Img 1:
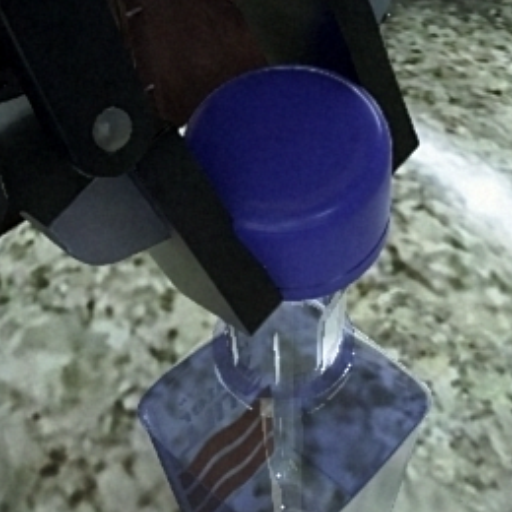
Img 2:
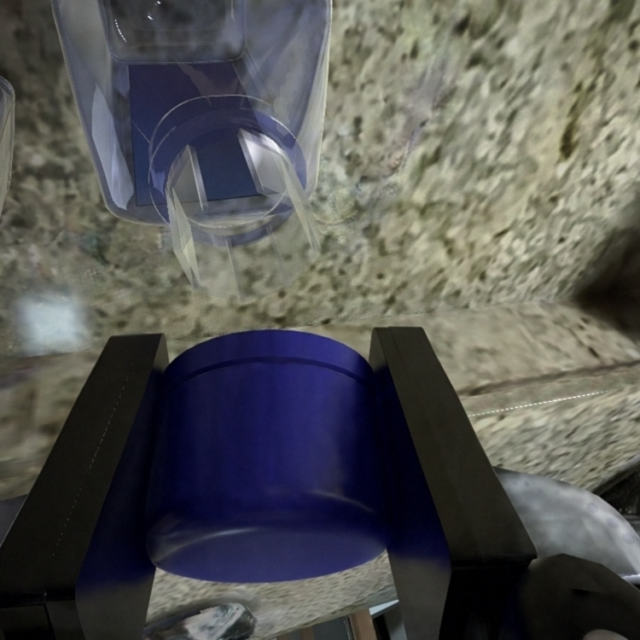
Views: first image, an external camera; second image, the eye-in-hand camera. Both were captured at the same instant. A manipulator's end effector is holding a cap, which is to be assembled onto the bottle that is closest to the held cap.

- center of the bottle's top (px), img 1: (282, 281)
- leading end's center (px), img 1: (296, 214)
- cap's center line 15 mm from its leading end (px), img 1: (287, 164)
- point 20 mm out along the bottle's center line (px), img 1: (281, 213)
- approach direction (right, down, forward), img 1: [-0.03, 0.55, 0.83]
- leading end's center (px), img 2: (269, 393)
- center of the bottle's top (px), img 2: (251, 250)
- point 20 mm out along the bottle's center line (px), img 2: (277, 335)
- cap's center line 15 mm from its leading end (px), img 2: (270, 496)
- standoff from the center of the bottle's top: 26.0 mm
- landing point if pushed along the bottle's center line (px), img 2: (239, 276)
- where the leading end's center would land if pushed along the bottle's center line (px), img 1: (295, 304)
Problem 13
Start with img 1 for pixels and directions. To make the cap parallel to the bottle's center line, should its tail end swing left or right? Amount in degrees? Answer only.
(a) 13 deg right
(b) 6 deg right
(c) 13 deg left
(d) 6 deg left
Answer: b
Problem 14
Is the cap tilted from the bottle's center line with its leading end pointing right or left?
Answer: right
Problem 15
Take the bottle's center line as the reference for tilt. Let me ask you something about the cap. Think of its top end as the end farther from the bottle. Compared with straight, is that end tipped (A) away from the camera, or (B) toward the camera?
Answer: B
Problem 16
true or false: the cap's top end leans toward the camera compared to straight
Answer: true
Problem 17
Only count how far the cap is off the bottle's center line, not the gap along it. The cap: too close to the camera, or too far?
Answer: Too close
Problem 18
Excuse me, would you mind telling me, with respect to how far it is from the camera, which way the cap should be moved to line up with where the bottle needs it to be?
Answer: Farther from the camera
